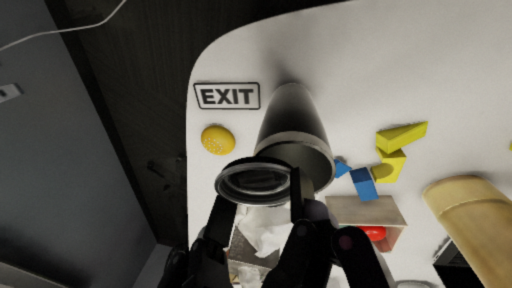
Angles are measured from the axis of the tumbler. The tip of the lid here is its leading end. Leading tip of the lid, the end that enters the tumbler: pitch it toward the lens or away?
Away
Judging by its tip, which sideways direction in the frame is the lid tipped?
Left
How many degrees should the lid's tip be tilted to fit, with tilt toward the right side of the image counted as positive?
8°
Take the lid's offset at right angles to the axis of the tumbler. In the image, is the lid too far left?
Yes
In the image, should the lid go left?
No
